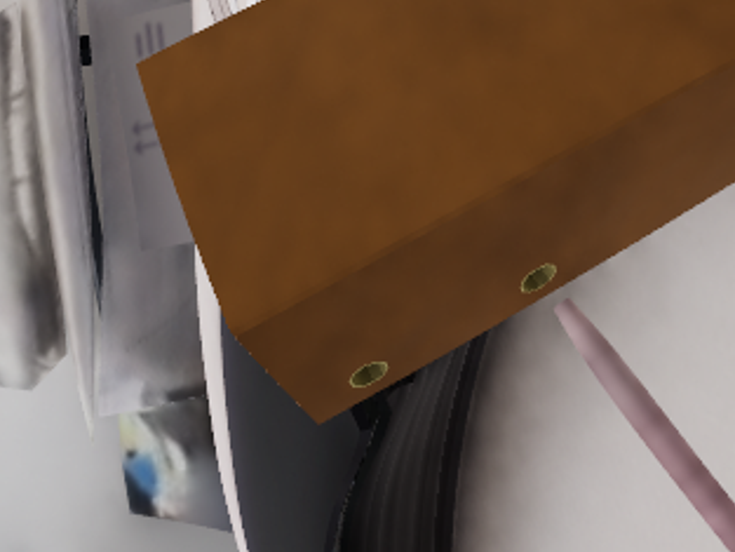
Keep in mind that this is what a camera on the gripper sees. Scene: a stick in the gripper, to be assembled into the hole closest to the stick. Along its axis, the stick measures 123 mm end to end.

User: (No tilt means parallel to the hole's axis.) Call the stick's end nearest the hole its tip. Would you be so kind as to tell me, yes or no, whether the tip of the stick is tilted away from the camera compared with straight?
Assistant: No
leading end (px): (561, 303)
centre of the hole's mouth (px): (538, 278)
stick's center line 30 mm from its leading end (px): (701, 489)
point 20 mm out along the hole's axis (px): (624, 397)
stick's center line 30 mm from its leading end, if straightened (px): (700, 490)
